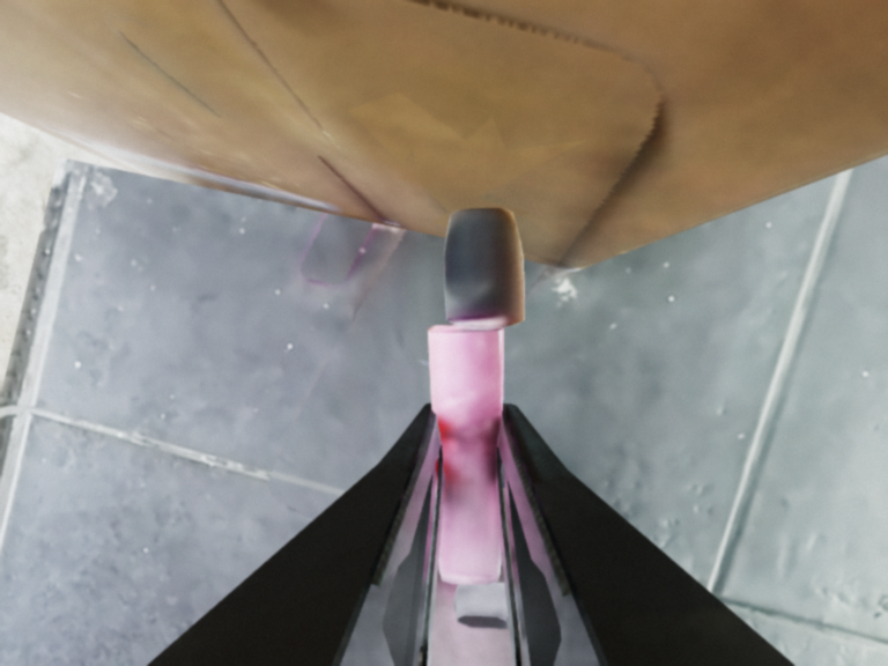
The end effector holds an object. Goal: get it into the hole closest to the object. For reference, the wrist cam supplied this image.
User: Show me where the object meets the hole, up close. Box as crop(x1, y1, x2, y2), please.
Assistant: crop(300, 346, 620, 666)
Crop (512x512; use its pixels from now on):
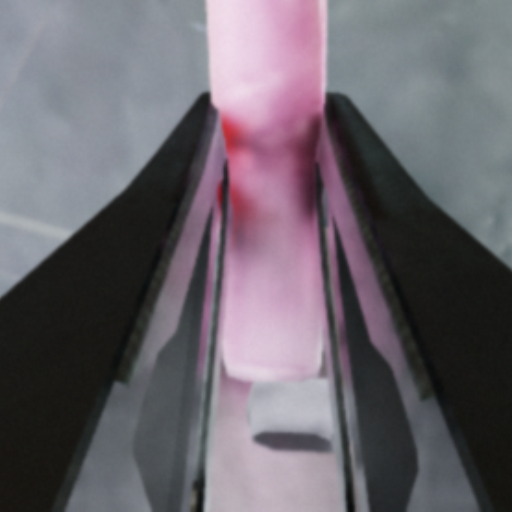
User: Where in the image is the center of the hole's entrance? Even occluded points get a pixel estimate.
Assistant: (299, 412)
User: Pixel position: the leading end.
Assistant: (272, 358)
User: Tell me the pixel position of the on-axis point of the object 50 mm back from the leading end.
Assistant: (268, 155)
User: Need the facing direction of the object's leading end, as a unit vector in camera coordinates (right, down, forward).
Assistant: [0.04, 0.96, 0.29]
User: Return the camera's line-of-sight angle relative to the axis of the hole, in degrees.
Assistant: 22°
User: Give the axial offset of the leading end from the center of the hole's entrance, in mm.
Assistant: 5 mm
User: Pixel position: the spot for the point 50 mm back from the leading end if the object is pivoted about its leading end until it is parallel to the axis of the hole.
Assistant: (287, 205)
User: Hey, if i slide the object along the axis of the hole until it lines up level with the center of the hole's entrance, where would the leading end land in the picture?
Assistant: (271, 370)
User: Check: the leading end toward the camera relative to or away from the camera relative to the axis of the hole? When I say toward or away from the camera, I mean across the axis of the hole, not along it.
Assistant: away
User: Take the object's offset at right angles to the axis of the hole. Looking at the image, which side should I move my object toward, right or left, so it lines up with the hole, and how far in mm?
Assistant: Right, 7 mm
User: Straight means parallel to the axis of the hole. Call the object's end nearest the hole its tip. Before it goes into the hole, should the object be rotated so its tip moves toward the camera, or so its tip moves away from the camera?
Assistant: It should be rotated so its tip moves away from the camera.
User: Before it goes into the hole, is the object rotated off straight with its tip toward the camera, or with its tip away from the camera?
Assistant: It's rotated with its tip toward the camera.
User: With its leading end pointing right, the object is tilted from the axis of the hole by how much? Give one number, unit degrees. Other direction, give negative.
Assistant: 6
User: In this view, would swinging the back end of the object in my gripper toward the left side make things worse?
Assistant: Yes
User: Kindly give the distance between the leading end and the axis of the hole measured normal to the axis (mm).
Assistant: 9 mm
